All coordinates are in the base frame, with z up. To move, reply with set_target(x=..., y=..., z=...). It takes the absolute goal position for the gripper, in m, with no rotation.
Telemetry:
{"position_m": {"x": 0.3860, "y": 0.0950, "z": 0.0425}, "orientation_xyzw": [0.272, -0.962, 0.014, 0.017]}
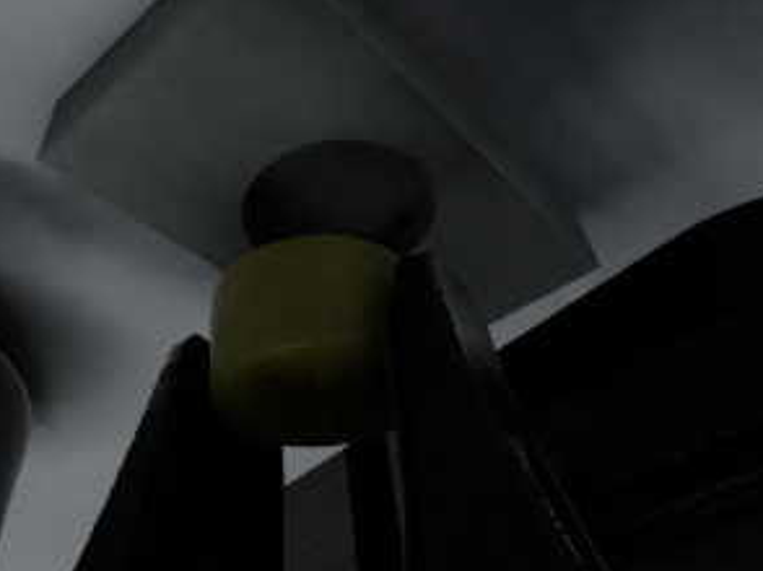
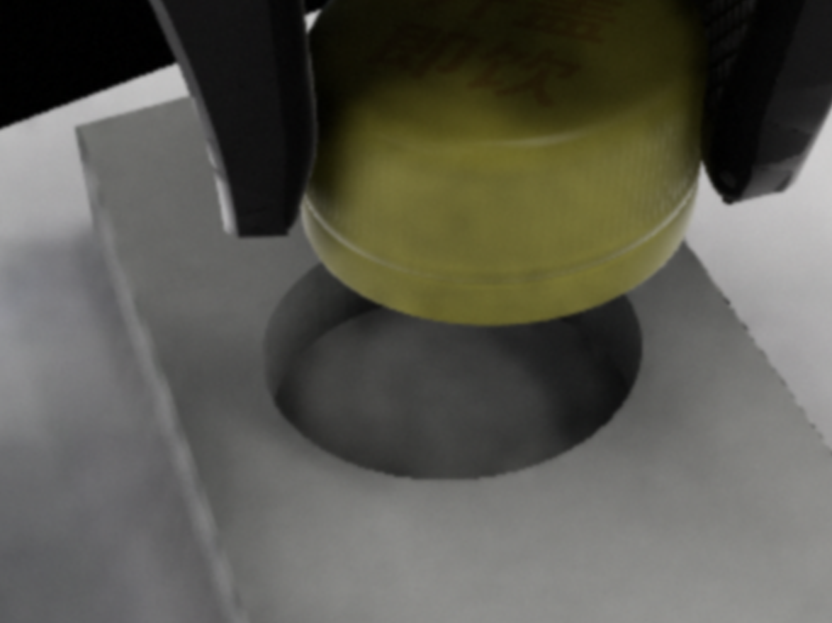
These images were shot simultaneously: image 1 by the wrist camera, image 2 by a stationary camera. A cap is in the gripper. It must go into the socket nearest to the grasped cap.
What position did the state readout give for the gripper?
{"x": 0.3860, "y": 0.0950, "z": 0.0425}
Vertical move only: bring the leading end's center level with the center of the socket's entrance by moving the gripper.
set_target(x=0.3860, y=0.0950, z=0.0214)
